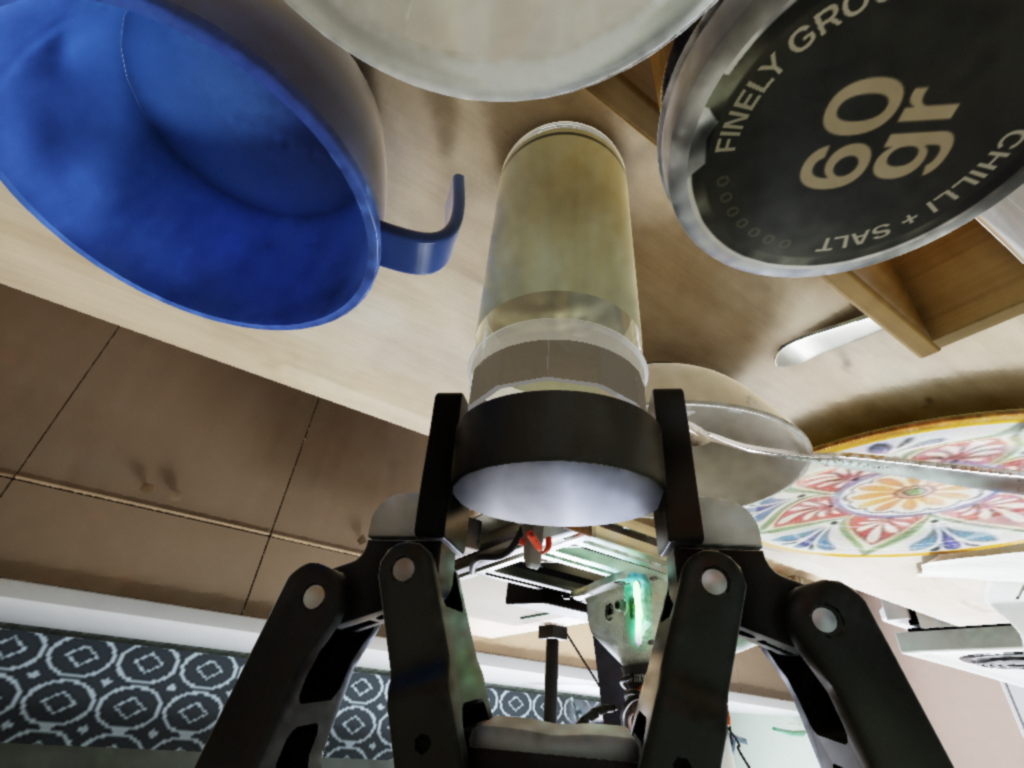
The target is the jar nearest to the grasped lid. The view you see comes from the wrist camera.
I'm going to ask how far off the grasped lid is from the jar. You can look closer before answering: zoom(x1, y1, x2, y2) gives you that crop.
zoom(400, 300, 700, 600)
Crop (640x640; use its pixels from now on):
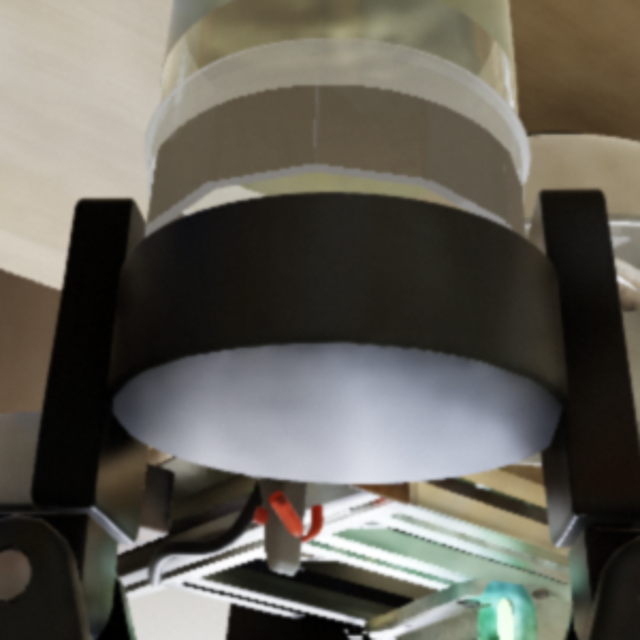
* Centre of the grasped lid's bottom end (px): (335, 298)
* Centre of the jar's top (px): (330, 275)
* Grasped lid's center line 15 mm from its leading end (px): (334, 423)
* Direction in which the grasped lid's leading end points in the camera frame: [0.06, -0.86, 0.50]
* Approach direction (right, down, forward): [0.08, -0.82, 0.56]
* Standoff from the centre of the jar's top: 2 mm
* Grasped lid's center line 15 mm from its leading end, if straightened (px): (331, 419)
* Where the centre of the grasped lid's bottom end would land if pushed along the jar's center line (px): (335, 283)
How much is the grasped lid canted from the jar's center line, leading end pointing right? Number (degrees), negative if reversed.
-1
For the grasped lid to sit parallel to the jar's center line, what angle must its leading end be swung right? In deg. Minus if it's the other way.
1
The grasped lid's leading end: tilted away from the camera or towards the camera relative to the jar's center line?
Towards
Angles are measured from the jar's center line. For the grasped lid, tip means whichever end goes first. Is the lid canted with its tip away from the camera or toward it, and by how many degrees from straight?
Tip toward the camera, 4°
